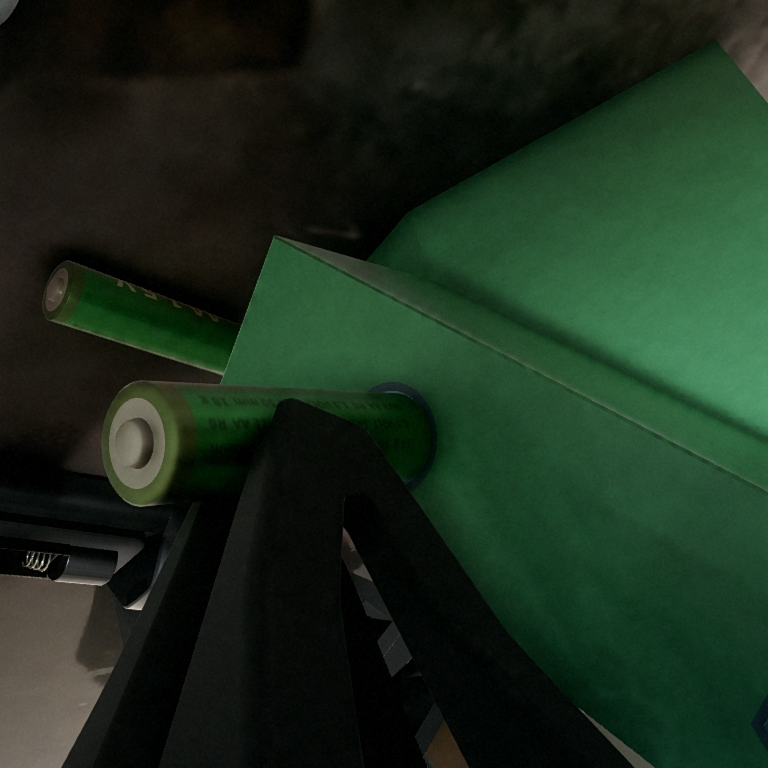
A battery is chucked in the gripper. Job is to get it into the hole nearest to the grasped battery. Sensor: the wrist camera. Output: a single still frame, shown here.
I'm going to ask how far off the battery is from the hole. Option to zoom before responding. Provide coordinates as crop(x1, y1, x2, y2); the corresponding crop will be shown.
crop(80, 270, 480, 670)
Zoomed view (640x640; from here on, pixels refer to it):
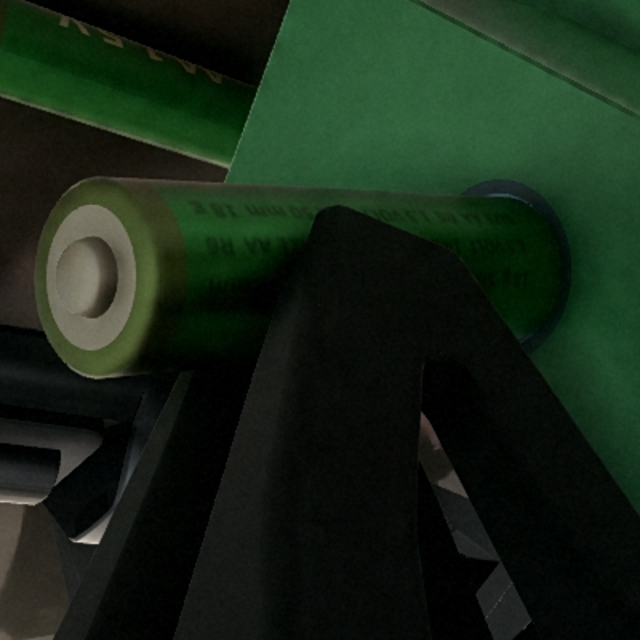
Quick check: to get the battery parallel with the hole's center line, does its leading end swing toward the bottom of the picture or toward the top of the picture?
down
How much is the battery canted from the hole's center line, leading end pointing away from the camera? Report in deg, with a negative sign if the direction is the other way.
1.2
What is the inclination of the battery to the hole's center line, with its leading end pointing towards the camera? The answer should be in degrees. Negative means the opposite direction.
-1.2
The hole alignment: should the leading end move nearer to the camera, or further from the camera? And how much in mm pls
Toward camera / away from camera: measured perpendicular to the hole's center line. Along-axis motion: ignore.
further, 2 mm
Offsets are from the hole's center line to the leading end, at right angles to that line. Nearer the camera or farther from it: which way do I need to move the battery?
Farther from it.
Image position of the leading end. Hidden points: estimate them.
(506, 268)
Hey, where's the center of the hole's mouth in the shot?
(496, 270)
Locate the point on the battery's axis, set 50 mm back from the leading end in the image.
(75, 277)
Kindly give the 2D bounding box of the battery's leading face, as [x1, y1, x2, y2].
[450, 197, 565, 341]
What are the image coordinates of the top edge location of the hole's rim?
(498, 193)
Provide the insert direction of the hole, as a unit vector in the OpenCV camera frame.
[0.62, 0.07, 0.78]
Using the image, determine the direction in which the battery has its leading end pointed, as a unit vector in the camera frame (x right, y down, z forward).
[0.61, 0.04, 0.79]
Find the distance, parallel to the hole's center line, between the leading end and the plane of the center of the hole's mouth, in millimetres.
0 mm
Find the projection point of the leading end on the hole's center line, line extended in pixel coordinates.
(493, 270)
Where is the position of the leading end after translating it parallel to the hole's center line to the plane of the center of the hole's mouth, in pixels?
(508, 269)
